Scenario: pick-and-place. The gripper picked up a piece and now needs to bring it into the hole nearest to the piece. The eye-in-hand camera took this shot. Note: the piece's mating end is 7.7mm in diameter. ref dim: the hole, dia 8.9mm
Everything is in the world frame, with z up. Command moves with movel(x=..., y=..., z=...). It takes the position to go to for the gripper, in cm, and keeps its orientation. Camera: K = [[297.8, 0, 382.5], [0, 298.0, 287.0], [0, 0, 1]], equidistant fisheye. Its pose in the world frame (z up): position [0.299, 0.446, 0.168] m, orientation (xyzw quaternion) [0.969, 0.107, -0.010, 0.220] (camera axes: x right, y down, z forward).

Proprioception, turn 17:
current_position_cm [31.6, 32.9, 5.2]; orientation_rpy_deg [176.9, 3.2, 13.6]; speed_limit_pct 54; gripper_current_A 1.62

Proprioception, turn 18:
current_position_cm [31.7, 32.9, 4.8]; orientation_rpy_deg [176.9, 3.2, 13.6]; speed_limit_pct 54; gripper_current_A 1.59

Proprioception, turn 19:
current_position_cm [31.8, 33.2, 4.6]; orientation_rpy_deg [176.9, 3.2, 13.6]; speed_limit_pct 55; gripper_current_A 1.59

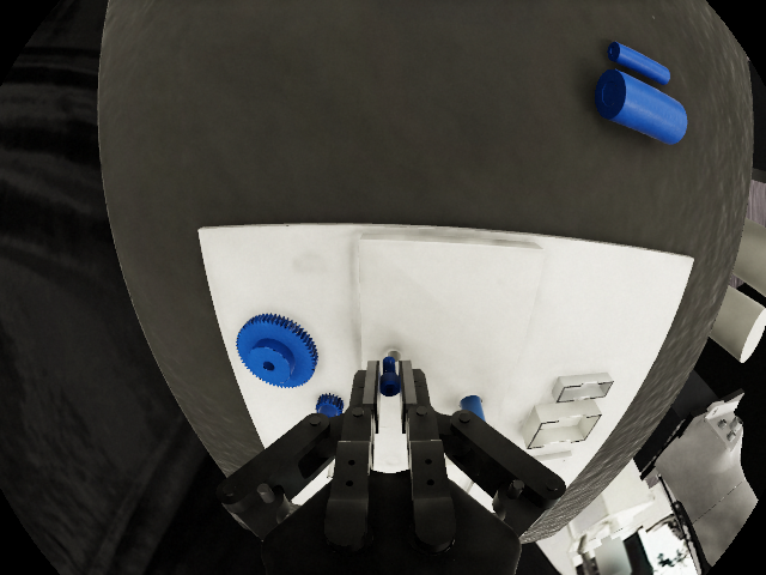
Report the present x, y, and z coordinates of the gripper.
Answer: [31.8, 33.2, 4.6]
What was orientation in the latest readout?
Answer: [176.9, 3.2, 13.6]
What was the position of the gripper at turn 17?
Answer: [31.6, 32.9, 5.2]
